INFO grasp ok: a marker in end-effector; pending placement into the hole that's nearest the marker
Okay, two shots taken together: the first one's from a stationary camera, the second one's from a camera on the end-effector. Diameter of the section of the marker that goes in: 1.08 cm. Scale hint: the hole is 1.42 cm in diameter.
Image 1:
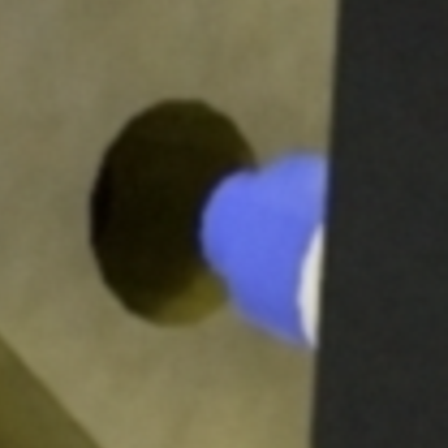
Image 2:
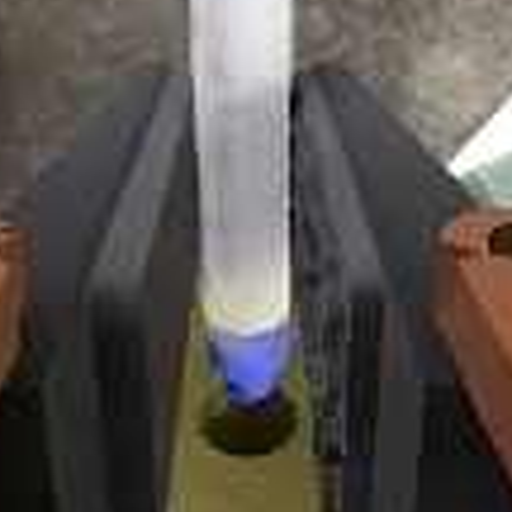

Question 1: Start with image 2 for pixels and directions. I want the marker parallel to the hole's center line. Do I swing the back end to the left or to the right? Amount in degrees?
1° right
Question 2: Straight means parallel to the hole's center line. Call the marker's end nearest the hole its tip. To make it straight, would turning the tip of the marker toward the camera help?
No
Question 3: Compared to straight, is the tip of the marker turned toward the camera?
Yes
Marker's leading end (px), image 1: (241, 224)
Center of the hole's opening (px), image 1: (179, 215)
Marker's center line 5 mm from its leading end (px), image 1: (288, 243)
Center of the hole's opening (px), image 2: (247, 417)
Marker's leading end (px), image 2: (247, 384)
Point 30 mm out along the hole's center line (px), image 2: (247, 264)
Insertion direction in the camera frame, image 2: [0.02, 0.76, 0.64]
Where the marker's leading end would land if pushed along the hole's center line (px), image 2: (247, 418)
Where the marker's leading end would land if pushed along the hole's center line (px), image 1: (179, 215)
